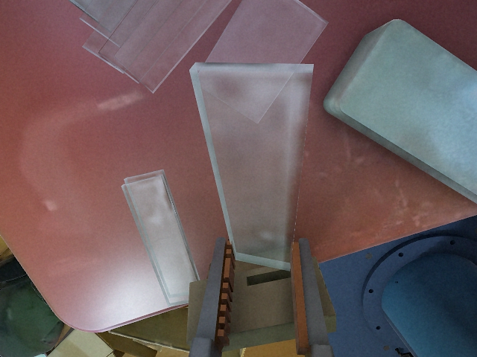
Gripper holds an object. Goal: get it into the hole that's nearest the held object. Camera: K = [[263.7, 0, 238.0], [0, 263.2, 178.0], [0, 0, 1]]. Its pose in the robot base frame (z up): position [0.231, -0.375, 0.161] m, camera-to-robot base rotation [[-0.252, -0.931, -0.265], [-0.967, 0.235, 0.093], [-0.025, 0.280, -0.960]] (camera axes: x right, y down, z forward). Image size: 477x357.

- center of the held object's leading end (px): (262, 261)
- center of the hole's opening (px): (273, 276)
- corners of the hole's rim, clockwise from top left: (246, 276), (298, 266), (301, 275), (247, 286)
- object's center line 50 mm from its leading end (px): (256, 191)
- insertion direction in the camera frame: [0.24, 0.72, 0.65]
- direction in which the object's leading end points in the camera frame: [0.10, 0.68, 0.73]
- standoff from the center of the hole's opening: 15.2 mm
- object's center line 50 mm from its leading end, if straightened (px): (235, 184)
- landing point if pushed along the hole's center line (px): (267, 277)
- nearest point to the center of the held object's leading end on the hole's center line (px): (268, 260)
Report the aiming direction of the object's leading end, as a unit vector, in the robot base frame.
[-0.85, 0.13, -0.51]
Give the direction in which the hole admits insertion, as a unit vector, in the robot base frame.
[-0.90, 0.00, -0.43]
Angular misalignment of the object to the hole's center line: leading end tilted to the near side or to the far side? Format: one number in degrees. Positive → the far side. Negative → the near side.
7
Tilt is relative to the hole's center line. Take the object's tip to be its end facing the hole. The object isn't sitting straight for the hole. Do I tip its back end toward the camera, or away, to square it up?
Away
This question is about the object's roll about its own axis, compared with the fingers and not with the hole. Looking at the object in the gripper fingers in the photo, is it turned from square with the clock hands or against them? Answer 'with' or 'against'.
with
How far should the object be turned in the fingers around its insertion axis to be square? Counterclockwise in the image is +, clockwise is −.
11°
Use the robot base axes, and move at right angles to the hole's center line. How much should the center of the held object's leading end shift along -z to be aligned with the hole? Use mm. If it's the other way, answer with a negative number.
0.0
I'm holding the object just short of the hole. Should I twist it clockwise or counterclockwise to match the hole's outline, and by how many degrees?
Counterclockwise, 21 degrees.
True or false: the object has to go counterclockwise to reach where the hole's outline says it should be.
True.
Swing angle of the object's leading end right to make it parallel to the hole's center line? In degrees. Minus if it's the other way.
7
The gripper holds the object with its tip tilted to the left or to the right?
The tip is tilted to the left.
